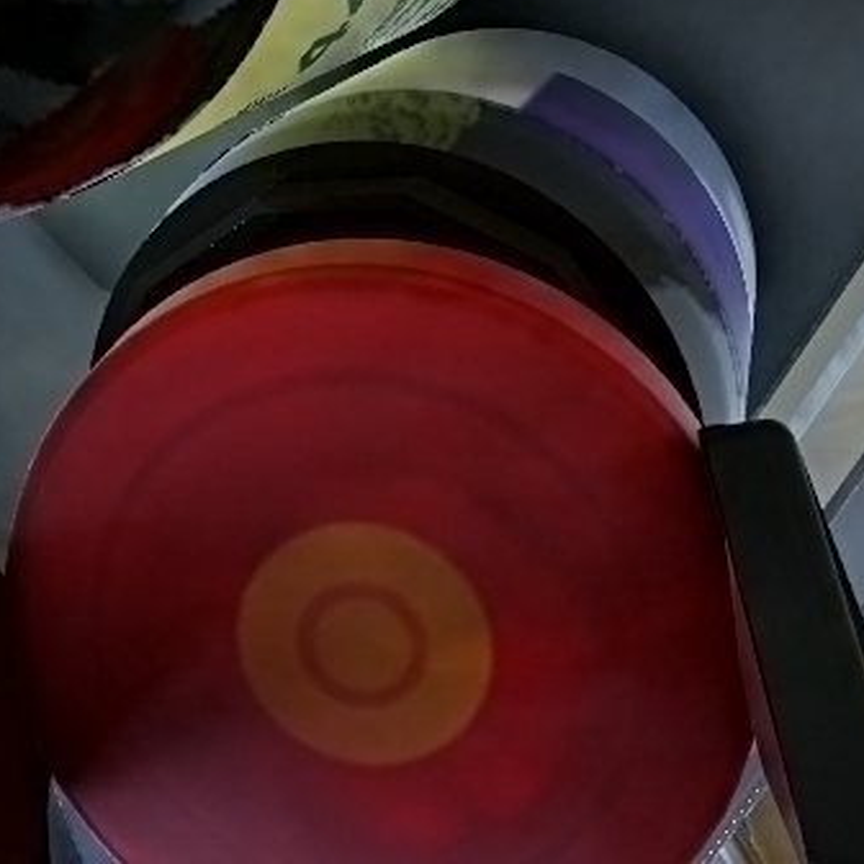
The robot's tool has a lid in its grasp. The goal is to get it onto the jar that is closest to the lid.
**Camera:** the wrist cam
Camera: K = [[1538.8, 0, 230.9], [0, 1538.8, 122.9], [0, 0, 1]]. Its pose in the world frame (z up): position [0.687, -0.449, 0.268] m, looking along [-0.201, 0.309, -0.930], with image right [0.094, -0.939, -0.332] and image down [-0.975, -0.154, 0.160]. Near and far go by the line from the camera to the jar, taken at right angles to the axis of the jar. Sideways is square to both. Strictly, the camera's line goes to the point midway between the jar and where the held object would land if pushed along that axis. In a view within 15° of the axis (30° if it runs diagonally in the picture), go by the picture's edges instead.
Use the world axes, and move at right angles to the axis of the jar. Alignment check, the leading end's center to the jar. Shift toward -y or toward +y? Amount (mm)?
+y, 5.1 mm

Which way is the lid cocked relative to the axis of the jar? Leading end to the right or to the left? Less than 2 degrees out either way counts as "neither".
left

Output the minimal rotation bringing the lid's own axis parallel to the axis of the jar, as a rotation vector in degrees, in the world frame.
[-7, -2, 0]

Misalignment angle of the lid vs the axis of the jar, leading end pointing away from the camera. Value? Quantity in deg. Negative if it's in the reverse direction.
5

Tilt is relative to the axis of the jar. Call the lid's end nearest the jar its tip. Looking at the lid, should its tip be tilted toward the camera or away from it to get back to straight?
toward

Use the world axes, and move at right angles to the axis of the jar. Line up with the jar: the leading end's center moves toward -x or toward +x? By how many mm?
+x, 5.0 mm

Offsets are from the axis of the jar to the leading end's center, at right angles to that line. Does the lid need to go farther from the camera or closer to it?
Closer to the camera, by 2.7 mm.

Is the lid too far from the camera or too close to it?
Too far from the camera, by 2.7 mm.

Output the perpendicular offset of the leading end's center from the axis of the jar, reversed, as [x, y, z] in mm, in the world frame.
[5.0, 5.1, 0.0]

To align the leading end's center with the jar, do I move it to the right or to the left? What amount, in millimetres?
left, 6.6 mm

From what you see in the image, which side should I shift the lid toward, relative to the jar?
The left

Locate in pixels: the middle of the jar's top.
[356, 481]

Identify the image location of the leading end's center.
[377, 587]

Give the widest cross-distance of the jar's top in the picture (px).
607 px

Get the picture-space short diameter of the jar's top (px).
532 px

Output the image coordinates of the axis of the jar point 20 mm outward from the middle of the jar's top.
[295, 571]

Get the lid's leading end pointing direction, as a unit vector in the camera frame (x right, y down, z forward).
[0.21, -0.14, 0.97]

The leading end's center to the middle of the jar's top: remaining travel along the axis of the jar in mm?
9.8 mm

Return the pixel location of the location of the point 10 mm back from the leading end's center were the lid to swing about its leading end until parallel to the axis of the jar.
[348, 640]

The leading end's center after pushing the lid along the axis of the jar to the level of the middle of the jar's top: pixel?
[403, 542]
